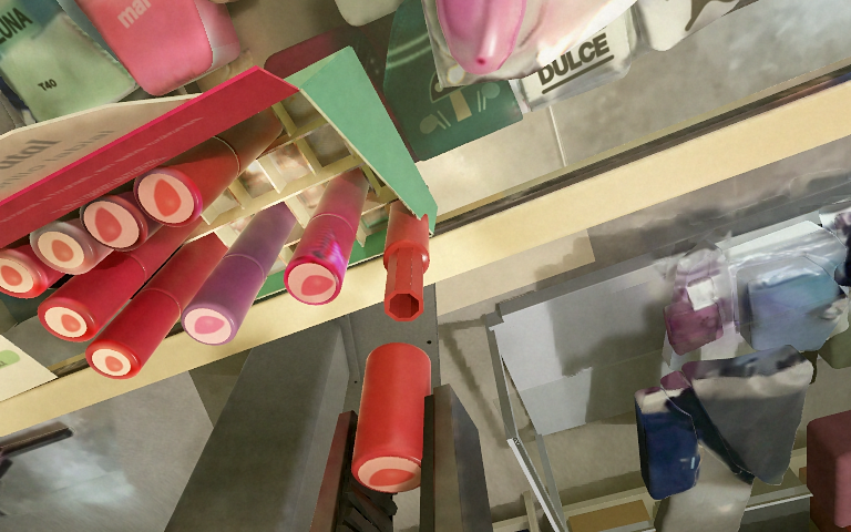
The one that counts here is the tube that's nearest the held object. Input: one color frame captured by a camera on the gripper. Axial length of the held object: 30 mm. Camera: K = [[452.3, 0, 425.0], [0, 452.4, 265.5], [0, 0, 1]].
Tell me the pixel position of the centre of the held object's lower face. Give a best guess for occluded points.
(398, 363)

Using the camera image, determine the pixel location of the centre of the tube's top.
(403, 306)

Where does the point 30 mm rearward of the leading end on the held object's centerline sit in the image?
(391, 474)

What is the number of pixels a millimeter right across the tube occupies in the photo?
3.2

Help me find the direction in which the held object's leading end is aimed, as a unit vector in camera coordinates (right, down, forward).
[0.01, -0.60, 0.80]

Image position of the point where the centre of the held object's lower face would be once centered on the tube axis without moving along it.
(400, 362)

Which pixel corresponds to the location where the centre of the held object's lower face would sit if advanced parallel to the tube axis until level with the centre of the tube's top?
(402, 307)

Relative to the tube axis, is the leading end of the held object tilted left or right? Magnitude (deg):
0 degrees

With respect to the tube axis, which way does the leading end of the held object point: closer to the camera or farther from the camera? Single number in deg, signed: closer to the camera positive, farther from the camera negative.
6

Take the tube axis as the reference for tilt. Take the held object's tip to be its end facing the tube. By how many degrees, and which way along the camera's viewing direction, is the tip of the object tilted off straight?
6° toward the camera

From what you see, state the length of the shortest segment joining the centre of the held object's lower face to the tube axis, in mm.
0.6 mm
